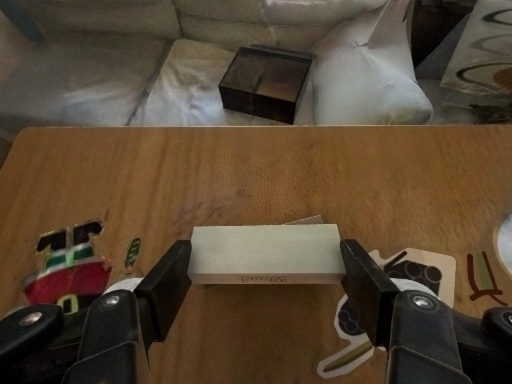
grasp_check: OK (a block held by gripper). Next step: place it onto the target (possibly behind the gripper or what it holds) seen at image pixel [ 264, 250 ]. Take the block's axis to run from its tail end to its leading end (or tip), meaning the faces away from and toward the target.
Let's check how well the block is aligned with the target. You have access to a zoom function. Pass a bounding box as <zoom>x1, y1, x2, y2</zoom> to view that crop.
<zoom>140, 130, 380, 370</zoom>
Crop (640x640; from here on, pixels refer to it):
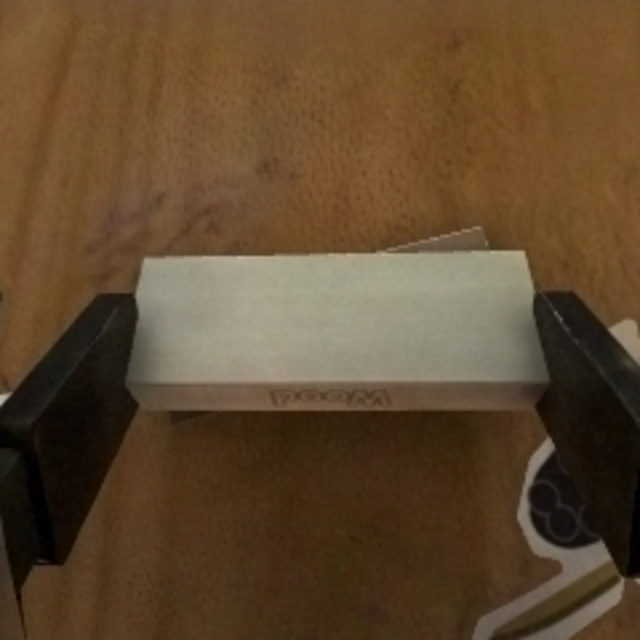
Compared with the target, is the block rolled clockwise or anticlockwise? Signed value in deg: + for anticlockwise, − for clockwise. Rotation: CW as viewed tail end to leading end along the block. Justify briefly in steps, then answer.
Across its leading end, its midline runs from (150, 347) to (522, 344)
Matched to the target, that would run from (147, 390) to (508, 303)
So it's rolled about 13° clockwise
So: -13
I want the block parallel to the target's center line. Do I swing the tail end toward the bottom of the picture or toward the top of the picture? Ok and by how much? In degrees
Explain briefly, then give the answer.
Leading end at (333, 345)
10 mm back along its center line: (331, 324)
If it were straight, that would be at (332, 343)
The difference has a component of 18.9 px toward the top of the picture
At about 5.59 px/mm, that's 18.9 / 5.59 = 3.4 mm
Its tail end leans asin(3.4 / 10) = 20° that way, so its leading end points toward the bottom of the picture
So: 20° down
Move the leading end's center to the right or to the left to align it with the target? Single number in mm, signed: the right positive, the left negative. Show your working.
Leading end at (333, 345), target at (332, 321)
Gap along the axis ≈ 6.6 mm
Pushed straight on, it lands at (333, 347)
Its miss has a component of 0.7 px to the right
Scale that way ≈ 4.71 px/mm
Offset = 0.7 / 4.71 = 0.1 mm
So: -0.1
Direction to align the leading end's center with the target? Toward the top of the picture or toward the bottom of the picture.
Up
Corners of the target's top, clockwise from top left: (151, 307), (482, 224), (522, 336), (168, 427)
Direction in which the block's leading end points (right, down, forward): [0.06, 0.64, 0.77]
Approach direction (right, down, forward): [0.05, 0.34, 0.94]
